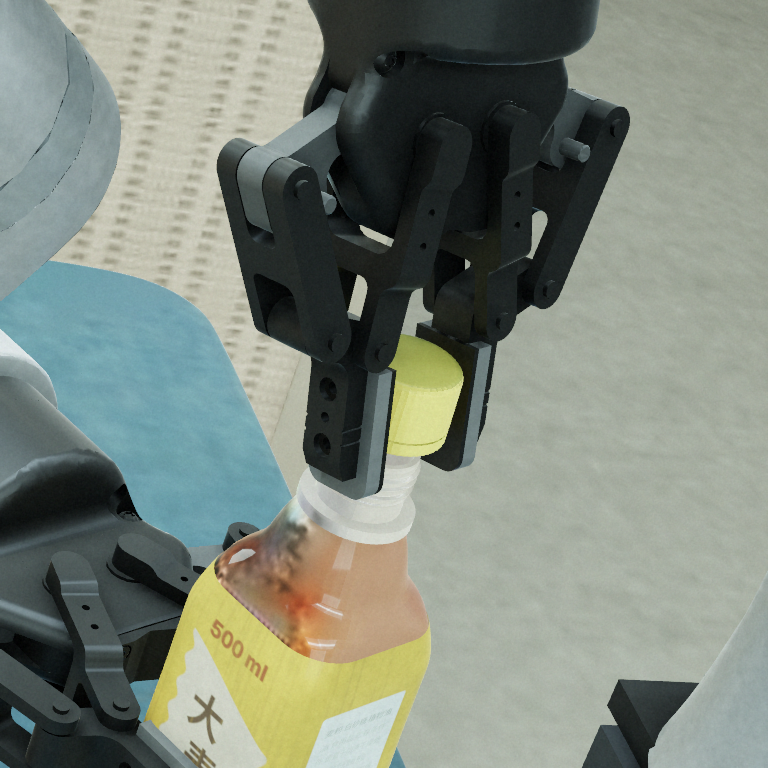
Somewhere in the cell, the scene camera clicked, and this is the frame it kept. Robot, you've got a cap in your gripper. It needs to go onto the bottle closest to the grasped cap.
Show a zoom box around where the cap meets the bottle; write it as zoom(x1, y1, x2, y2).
zoom(320, 340, 500, 520)
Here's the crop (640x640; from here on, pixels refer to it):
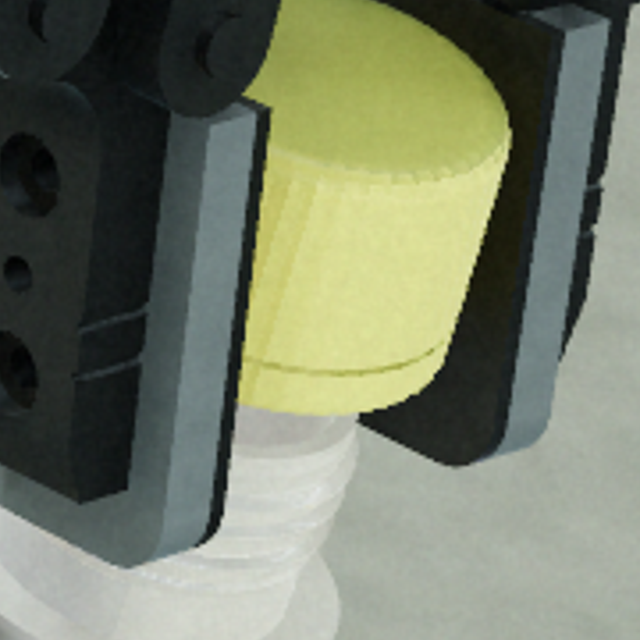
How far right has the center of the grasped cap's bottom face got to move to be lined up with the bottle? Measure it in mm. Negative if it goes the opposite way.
-1.5
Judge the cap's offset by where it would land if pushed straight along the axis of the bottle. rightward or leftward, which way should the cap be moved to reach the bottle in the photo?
leftward
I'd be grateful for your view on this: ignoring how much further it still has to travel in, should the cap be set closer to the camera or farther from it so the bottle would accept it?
farther
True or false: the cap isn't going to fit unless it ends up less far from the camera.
False
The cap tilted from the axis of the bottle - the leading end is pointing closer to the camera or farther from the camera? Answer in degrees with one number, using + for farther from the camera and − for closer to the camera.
-0.7
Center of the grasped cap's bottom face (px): [248, 305]
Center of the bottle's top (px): [207, 362]
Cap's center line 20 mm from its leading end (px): [317, 86]
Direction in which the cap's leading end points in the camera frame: [-0.26, 0.83, 0.49]
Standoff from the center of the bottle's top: 6.8 mm
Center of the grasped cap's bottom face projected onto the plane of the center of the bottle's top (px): [222, 377]
